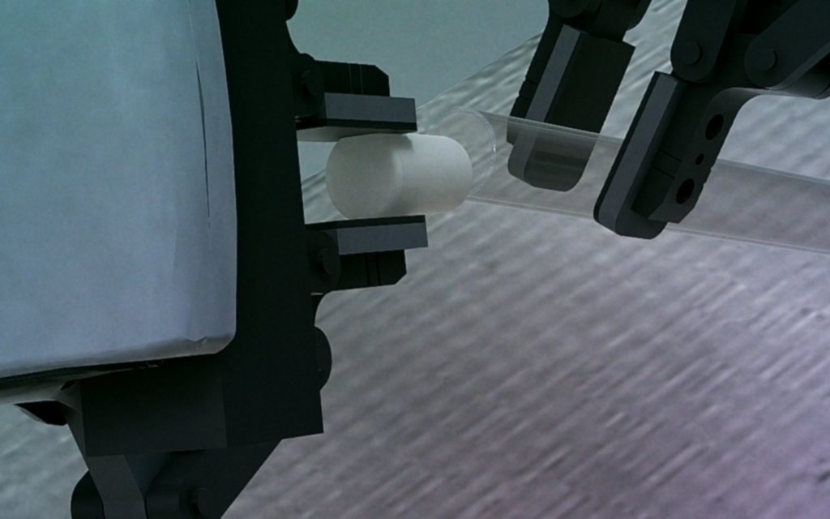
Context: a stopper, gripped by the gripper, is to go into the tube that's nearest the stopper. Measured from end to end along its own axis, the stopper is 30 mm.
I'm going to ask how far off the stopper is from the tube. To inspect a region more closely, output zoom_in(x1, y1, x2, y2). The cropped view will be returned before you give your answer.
zoom_in(280, 50, 540, 310)
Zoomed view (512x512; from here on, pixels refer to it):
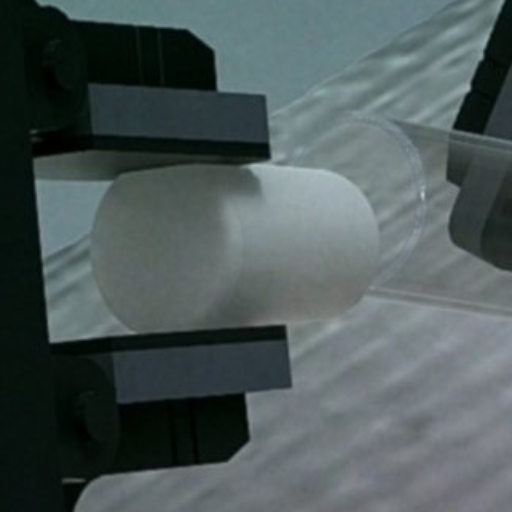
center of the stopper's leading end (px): (322, 245)
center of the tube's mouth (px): (347, 202)
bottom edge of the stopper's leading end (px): (313, 320)
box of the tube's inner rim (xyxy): [281, 122, 413, 282]
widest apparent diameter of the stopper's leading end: 152 px
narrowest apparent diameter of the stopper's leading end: 124 px
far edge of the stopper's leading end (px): (260, 234)
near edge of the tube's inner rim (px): (413, 213)
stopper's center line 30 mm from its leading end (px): (159, 248)
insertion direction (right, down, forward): [0.58, 0.07, 0.81]
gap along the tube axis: 6.2 mm
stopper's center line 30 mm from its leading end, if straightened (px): (156, 217)
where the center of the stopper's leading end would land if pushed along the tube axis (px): (354, 250)
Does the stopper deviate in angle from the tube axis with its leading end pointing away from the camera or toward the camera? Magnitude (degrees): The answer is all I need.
away, 2 degrees
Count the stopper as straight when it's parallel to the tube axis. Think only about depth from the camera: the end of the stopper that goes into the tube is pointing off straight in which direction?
Away from the camera
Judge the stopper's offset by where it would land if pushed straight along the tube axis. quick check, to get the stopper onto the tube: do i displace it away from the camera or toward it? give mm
away from the camera, 2.1 mm
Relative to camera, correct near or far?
Far
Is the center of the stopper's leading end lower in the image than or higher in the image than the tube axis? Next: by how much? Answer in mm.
lower, 5.0 mm
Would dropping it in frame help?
No
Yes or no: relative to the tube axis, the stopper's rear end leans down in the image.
yes
